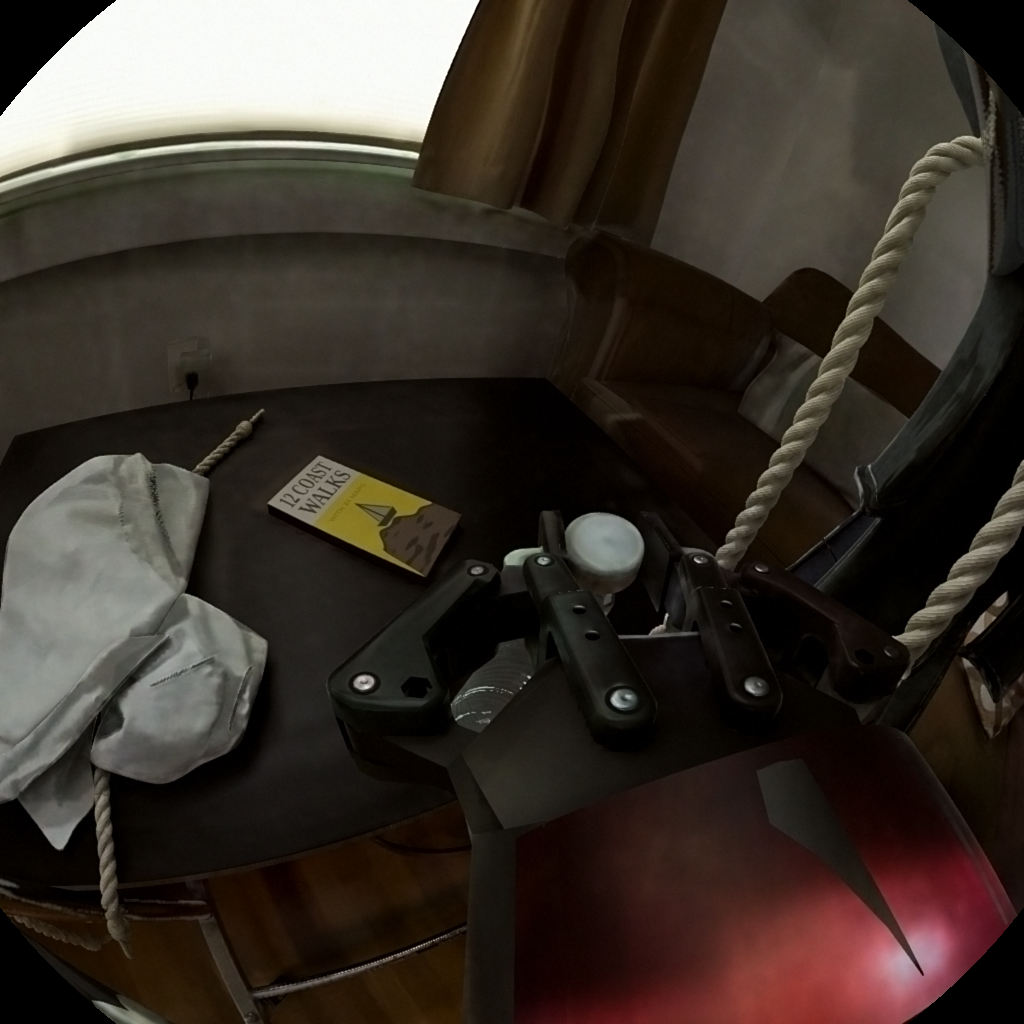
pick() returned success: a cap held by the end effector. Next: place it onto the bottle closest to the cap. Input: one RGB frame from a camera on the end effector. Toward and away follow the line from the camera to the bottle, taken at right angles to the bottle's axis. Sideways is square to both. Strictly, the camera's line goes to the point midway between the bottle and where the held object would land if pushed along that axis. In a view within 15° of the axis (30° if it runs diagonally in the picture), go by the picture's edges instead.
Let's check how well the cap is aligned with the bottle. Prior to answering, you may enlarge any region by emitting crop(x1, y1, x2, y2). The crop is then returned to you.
crop(520, 510, 660, 650)
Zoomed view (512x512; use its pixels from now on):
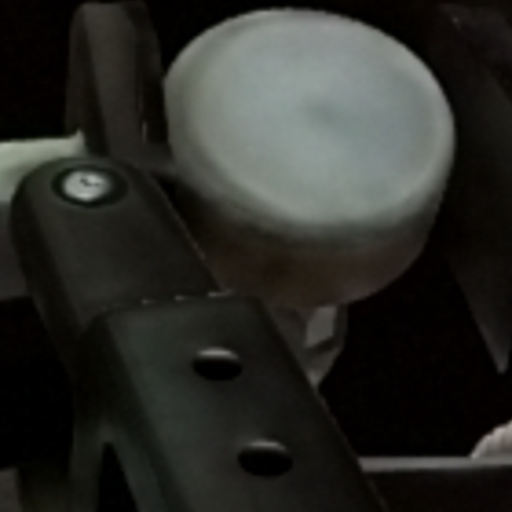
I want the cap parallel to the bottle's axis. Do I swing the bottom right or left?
left
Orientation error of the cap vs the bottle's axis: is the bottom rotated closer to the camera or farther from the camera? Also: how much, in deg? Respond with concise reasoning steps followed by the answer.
Bottom at (291, 188)
10 mm back along its center line: (306, 125)
If it were straight, that would be at (331, 121)
The difference has a component of 13.5 px closer to the camera
At about 6.4 px/mm, that's 13.5 / 6.4 = 2.1 mm
Its rear end leans asin(2.1 / 10) = 12° that way, so its bottom points farther from the camera
Answer: 12 deg farther
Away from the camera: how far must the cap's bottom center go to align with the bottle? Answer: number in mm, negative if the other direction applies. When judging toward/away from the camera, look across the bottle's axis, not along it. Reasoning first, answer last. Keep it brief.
Bottom at (291, 188), bottle at (248, 275)
Gap along the axis ≈ 9.0 mm
Pushed straight on, it lands at (258, 243)
Its miss has a component of 32.6 px farther from the camera
Scale that way ≈ 6.64 px/mm
Offset = 32.6 / 6.64 = 4.9 mm
Answer: -4.9
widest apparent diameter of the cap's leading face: 289 px
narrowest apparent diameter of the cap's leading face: 228 px
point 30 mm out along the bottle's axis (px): (370, 71)
